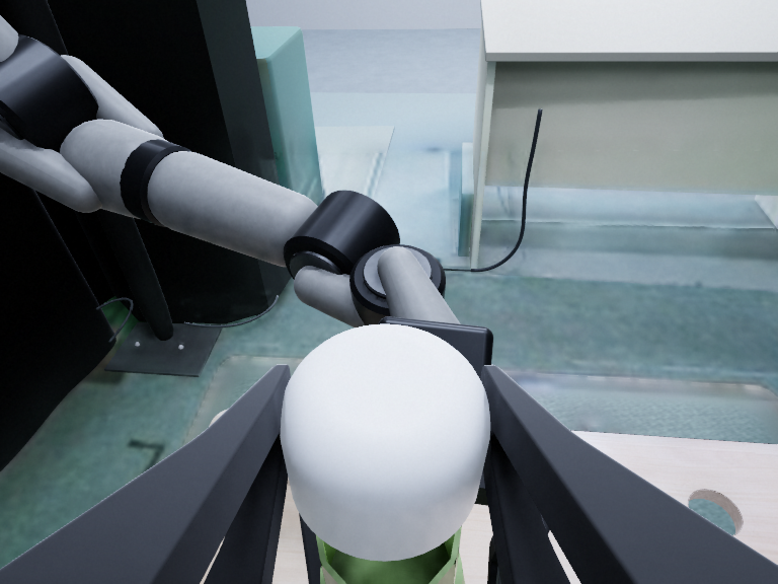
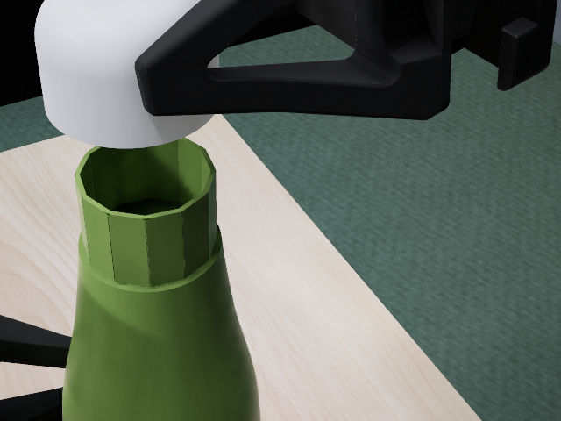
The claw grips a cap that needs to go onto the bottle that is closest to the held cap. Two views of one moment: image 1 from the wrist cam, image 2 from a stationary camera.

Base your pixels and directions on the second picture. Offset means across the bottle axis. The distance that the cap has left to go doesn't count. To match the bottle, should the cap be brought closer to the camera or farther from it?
Farther
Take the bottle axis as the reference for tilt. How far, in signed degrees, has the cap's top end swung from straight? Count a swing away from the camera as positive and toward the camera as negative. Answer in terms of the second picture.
+3°
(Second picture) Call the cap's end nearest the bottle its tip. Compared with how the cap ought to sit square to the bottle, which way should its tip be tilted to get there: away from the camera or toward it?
Away from the camera
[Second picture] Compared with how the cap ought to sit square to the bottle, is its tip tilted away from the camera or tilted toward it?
Toward it
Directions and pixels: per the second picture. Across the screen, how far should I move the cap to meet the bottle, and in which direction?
2.0 mm to the right
